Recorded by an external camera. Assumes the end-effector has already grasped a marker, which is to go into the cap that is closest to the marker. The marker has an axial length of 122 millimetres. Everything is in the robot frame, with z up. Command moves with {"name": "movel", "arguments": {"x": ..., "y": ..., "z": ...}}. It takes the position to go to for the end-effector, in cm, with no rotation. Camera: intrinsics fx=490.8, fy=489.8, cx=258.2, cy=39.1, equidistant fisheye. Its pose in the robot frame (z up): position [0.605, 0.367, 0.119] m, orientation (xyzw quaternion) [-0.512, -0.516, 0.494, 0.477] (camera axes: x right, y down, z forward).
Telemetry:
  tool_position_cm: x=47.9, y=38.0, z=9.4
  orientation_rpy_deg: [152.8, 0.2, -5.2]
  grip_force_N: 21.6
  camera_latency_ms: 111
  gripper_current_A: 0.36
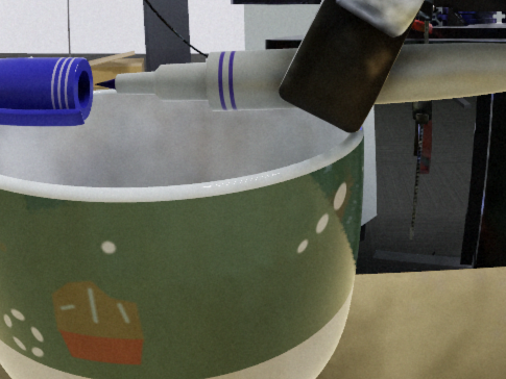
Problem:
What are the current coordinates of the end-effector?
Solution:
x=47.9, y=38.0, z=9.4

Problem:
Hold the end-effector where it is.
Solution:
{"name": "movel", "arguments": {"x": 47.9, "y": 38.0, "z": 9.4}}
